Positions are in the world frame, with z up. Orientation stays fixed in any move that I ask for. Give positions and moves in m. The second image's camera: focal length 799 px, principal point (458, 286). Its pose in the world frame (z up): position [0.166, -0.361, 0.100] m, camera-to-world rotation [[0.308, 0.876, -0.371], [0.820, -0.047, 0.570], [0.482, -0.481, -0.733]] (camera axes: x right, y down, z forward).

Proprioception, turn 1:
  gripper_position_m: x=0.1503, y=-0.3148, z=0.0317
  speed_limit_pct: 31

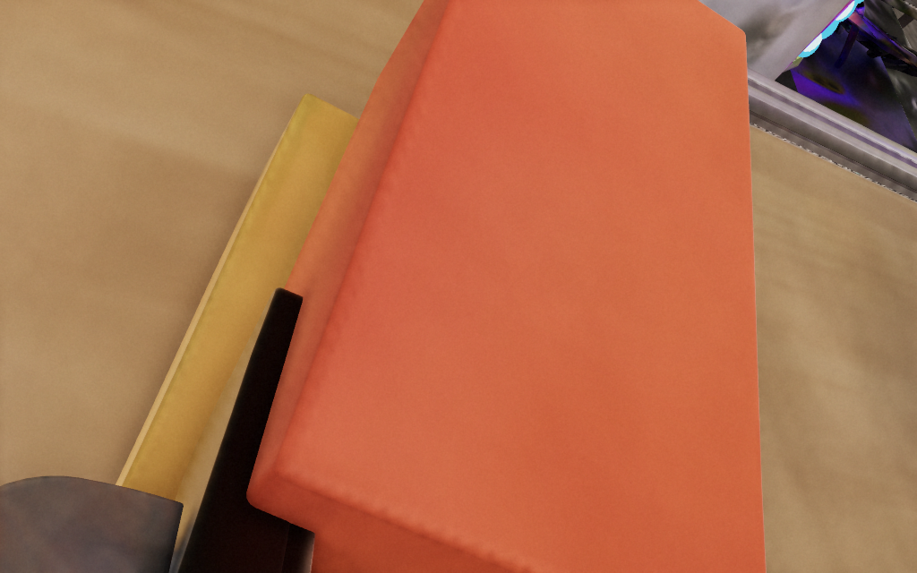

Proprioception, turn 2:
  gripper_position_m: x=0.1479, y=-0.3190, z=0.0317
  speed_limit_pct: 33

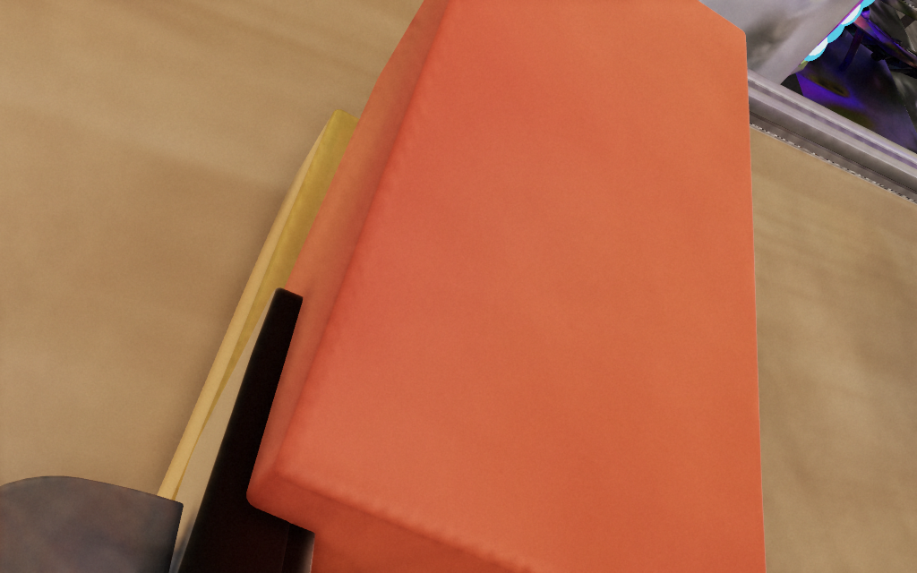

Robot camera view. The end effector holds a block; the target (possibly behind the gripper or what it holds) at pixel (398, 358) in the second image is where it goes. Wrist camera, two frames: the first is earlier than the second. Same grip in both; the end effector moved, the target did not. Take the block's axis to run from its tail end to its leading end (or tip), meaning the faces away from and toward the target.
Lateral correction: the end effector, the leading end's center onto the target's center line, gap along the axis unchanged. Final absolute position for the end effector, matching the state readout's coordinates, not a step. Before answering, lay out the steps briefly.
Now at x=0.1479, y=-0.3190, z=0.0317
Move by x=0.0007, y=-0.0025, z=0.0000
x: 0.1479 + 0.0007 = 0.1486
y: -0.3190 - 0.0025 = -0.3215
z: 0.0317 + 0.0000 = 0.0317
So: x=0.1486, y=-0.3215, z=0.0317

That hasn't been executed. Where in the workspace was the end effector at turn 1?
x=0.1503, y=-0.3148, z=0.0317
